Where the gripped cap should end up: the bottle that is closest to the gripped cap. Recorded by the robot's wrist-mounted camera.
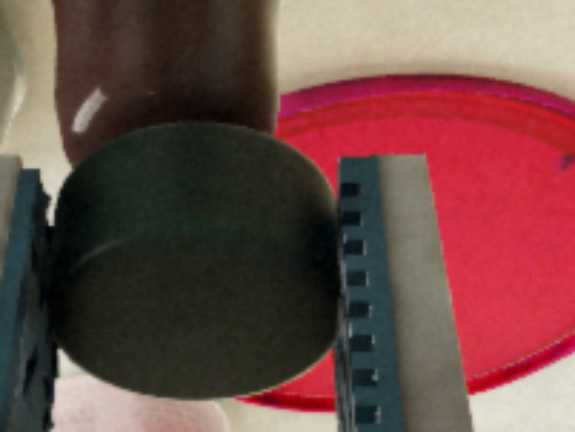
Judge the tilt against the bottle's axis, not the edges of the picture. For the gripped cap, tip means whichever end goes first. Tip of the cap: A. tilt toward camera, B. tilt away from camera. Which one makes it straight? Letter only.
A
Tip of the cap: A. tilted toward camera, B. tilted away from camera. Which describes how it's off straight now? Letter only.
B
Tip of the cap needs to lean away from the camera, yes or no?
No
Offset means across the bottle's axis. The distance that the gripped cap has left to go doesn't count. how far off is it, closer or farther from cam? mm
closer, 3 mm
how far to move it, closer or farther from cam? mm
farther, 3 mm
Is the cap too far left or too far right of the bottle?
right
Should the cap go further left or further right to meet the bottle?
left
